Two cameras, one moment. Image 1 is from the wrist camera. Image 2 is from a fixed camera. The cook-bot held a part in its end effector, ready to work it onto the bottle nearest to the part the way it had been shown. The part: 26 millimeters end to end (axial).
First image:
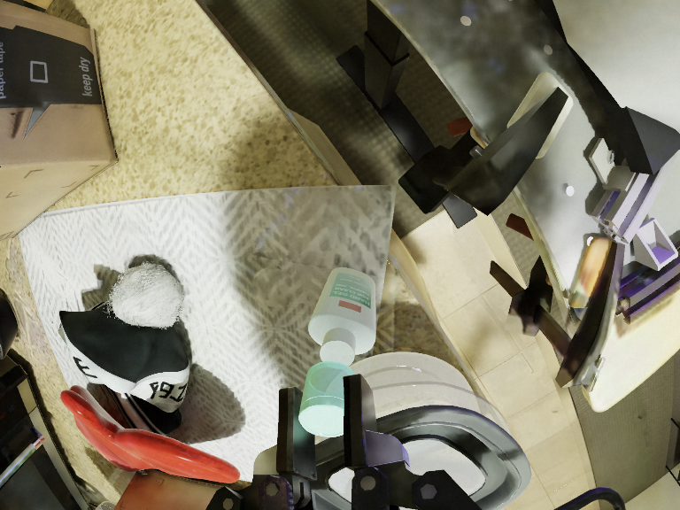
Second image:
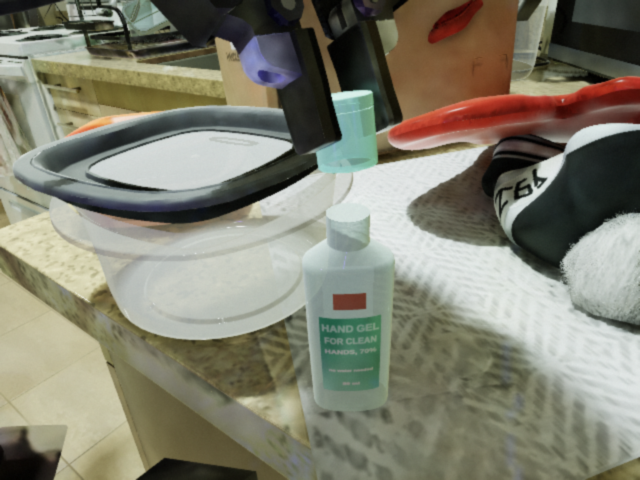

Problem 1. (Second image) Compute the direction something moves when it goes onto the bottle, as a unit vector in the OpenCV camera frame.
[0.05, 0.87, 0.49]
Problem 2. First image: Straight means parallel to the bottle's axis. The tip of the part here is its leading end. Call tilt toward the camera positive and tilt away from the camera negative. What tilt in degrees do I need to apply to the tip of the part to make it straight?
-7°
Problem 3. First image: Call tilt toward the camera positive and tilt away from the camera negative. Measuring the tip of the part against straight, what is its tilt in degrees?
+7°
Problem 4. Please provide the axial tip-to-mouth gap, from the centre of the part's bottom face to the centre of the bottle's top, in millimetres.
19.4
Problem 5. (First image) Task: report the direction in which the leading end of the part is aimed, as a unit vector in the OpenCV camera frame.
[0.05, -0.40, 0.91]
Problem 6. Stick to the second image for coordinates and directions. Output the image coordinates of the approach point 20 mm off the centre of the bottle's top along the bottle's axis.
(346, 164)
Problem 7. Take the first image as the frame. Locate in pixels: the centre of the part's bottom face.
(331, 378)
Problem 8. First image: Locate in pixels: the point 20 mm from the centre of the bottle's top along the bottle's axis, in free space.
(332, 379)
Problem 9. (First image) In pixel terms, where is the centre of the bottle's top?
(337, 355)
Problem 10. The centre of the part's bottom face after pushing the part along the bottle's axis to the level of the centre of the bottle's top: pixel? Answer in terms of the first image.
(336, 354)
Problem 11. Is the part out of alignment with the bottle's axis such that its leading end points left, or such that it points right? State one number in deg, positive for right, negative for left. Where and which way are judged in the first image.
-4
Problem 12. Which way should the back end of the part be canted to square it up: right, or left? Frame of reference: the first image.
It should be canted left.
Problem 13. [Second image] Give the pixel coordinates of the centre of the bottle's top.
(347, 212)
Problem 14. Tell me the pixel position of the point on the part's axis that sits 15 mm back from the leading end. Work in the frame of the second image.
(343, 125)
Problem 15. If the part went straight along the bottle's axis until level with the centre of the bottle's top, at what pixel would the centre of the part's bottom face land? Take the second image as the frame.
(349, 212)
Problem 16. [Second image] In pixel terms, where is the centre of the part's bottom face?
(348, 165)
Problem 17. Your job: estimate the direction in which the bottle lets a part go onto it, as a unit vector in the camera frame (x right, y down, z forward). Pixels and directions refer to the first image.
[0.10, -0.29, 0.95]
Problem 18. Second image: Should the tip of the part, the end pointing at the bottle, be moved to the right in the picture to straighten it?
No
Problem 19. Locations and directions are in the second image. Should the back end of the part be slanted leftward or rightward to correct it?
It should be slanted rightward.
